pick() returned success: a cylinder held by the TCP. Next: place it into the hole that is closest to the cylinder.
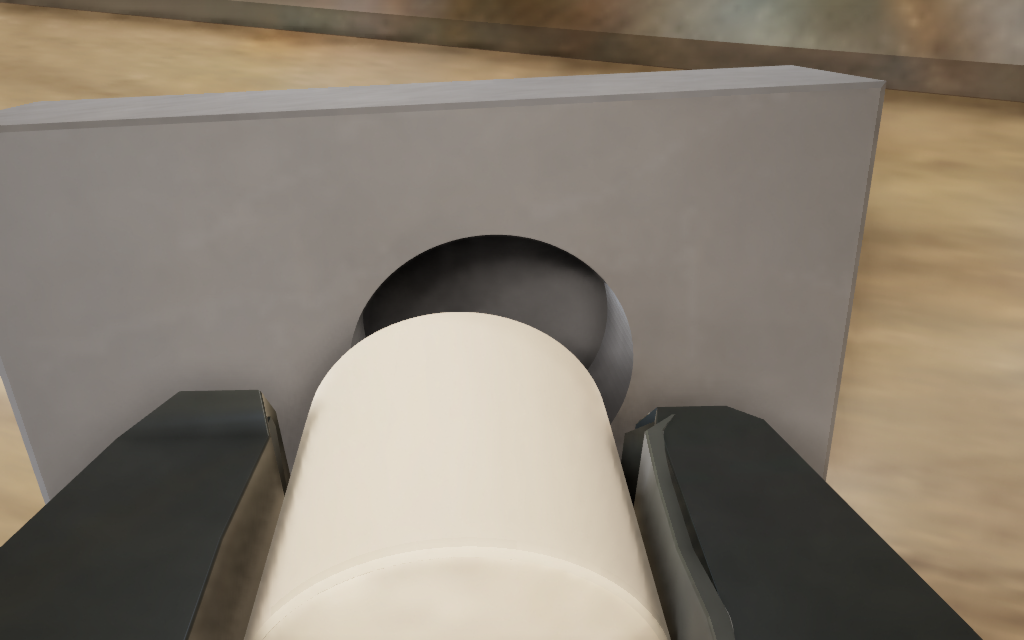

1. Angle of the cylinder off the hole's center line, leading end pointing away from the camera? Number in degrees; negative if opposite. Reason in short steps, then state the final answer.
Leading end at (459, 438)
20 mm back along its center line: (459, 591)
If it were straight, that would be at (463, 575)
The difference has a component of 16.3 px away from the camera
At about 9.98 px/mm, that's 16.3 / 9.98 = 1.6 mm
Its rear end leans asin(1.6 / 20) = 5° that way, so its leading end points towards the camera
Final answer: -5

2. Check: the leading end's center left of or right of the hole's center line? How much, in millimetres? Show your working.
Leading end at (459, 438), hole at (493, 368)
Gap along the axis ≈ 11.5 mm
Pushed straight in, it lands at (457, 385)
Its miss has a component of 37.4 px left
Scale that way ≈ 8.58 px/mm
Offset = 37.4 / 8.58 = 4.4 mm
Final answer: Left, 4.4 mm

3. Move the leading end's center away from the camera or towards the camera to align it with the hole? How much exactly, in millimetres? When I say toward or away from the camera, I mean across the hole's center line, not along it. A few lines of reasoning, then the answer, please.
Leading end at (459, 438), hole at (493, 368)
Gap along the axis ≈ 11.5 mm
Pushed straight in, it lands at (457, 385)
Its miss has a component of 14.1 px away from the camera
Scale that way ≈ 7.63 px/mm
Offset = 14.1 / 7.63 = 1.8 mm
Final answer: Towards, 1.8 mm
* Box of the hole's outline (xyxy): [350, 234, 633, 484]
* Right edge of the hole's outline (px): (633, 356)
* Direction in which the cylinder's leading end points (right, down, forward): [-0.06, -0.46, 0.88]
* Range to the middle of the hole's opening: 8.6 cm
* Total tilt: 5 degrees
